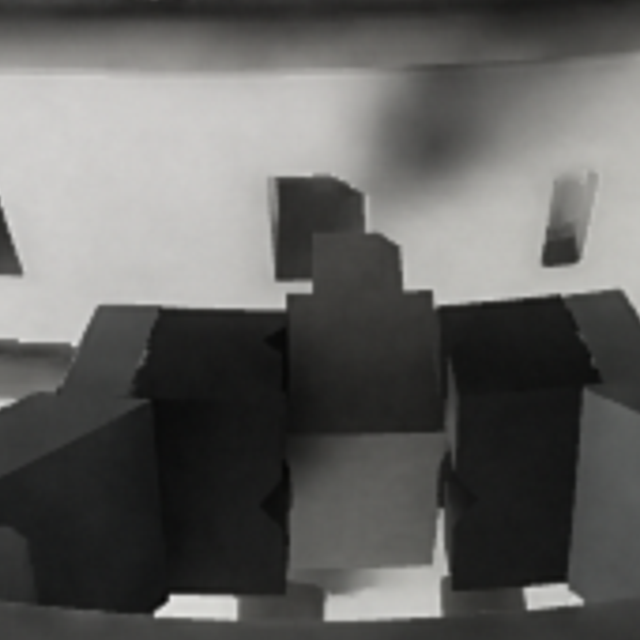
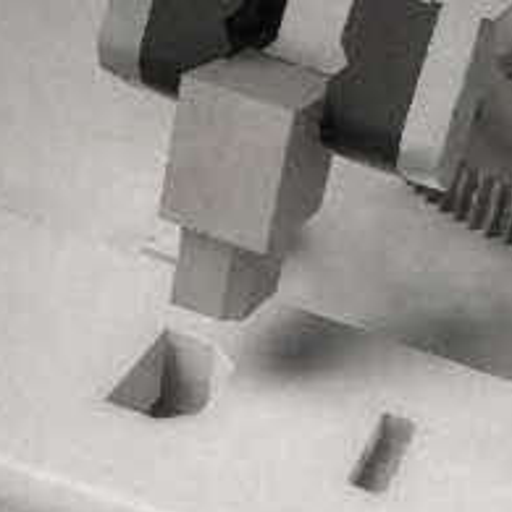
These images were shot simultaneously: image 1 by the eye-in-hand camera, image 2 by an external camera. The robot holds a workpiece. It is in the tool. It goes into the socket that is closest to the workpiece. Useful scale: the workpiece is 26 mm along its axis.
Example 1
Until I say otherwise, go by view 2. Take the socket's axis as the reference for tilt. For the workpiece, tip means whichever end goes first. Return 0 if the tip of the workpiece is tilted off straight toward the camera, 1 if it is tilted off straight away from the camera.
0

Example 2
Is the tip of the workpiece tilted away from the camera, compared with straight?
No

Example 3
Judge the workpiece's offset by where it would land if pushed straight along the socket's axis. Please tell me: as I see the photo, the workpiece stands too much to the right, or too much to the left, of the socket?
Too much to the right

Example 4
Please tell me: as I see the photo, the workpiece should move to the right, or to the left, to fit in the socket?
To the left

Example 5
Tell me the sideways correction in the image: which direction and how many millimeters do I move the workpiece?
Left, 4.6 mm

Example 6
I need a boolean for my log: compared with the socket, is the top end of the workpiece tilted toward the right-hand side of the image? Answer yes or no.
yes

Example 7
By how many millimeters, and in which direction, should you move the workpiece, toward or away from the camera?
2.7 mm toward the camera

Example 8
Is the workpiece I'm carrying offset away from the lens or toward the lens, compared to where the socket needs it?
It's offset away from the lens.
